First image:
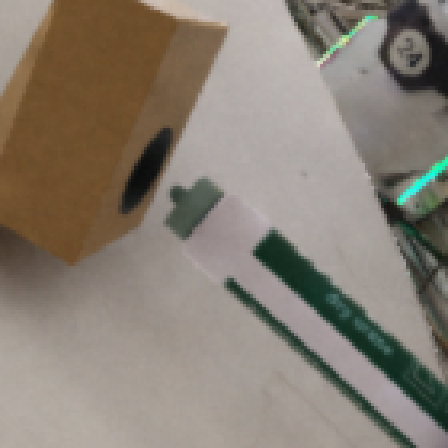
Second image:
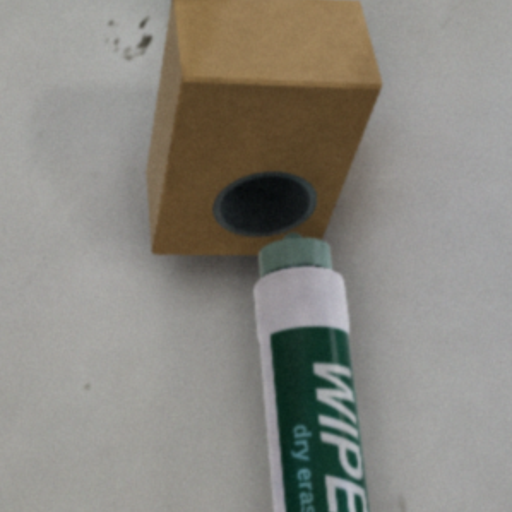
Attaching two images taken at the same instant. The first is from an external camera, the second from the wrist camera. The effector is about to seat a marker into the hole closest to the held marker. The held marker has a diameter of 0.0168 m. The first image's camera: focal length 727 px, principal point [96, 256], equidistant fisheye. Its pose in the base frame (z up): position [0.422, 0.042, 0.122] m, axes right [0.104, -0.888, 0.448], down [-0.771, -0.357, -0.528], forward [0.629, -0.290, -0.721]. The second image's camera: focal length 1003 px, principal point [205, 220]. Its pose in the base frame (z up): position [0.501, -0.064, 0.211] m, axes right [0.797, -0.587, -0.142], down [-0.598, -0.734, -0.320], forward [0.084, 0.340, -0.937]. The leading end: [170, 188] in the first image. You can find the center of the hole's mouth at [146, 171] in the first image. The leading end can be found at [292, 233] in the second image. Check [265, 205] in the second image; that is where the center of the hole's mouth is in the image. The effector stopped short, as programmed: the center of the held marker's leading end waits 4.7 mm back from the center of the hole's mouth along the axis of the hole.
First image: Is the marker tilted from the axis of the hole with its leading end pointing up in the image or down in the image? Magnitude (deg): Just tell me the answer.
12 degrees up
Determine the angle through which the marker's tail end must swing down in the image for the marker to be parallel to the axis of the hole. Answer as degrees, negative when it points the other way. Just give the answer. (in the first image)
-12
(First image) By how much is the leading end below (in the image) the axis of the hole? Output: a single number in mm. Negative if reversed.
0.6
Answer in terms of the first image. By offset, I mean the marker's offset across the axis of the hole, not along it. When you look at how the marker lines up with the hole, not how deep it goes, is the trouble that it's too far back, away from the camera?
Yes
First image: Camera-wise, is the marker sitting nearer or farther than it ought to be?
farther
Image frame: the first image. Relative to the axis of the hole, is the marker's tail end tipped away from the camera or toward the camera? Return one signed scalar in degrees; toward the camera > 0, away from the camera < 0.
-4
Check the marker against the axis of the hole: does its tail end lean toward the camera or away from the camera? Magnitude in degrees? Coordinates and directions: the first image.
4 degrees away
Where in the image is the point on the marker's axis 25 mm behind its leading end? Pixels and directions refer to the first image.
[261, 268]
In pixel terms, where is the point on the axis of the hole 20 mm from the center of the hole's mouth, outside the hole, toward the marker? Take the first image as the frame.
[233, 219]
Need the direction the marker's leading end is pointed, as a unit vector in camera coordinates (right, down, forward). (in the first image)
[-0.73, -0.66, 0.16]
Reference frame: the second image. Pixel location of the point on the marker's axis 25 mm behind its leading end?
[305, 359]
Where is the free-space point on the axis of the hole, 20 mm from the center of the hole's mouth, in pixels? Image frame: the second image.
[278, 293]
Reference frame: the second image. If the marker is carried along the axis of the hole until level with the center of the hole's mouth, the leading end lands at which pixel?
[288, 213]
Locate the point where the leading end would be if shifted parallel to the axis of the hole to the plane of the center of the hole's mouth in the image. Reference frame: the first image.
[151, 177]
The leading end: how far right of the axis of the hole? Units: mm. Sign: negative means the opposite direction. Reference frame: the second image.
4.2
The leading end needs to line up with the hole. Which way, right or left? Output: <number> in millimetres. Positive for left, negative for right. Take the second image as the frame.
4.2
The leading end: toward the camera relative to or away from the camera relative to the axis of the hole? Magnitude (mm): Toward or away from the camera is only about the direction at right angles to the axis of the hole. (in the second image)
3.7 mm away
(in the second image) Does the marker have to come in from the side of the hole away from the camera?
Yes
